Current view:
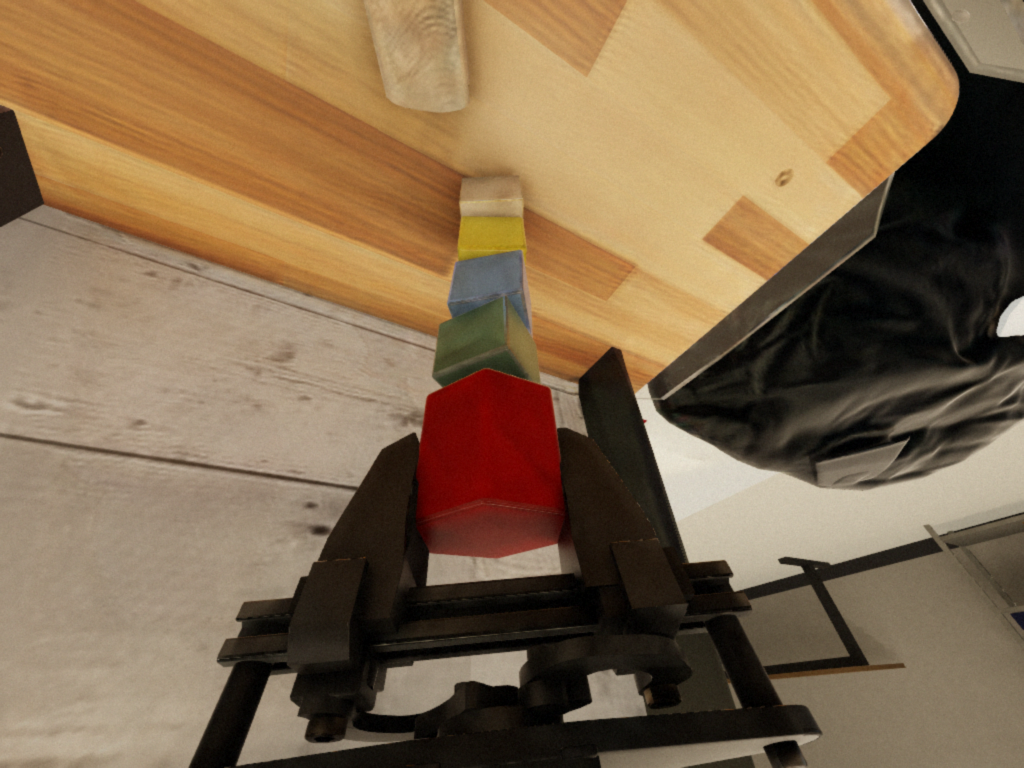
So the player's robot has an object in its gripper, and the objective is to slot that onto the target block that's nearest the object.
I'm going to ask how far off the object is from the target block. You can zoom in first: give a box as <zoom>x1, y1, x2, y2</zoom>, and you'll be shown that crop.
<zoom>370, 270, 660, 560</zoom>
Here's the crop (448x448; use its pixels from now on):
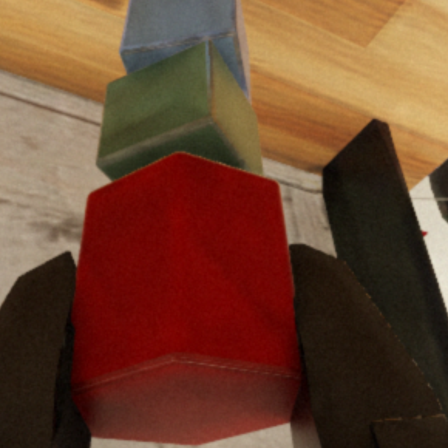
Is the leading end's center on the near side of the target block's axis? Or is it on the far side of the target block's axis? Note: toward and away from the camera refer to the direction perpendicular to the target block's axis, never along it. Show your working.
Leading end at [187, 217], target block at [184, 182]
Gap along the axis ≈ 12.3 mm
Pushed straight on, it lands at [186, 174]
Its miss has a component of 8.1 px to the near side
Scale that way ≈ 2.91 px/mm
Offset = 8.1 / 2.91 = 2.8 mm
Answer: Near side
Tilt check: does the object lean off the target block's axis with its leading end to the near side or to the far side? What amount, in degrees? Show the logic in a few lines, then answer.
If it were straight, the object would be seen about 53° from end-on
It's seen about 54° from end-on
Its rear end leans 54 - 53 = 1° to the far side, so its leading end points to the near side
Answer: Near side, 1 deg
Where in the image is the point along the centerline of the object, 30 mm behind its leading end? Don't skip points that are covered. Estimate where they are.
[193, 355]
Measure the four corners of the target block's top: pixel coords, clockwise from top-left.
[92, 167], [214, 117], [268, 196], [160, 233]
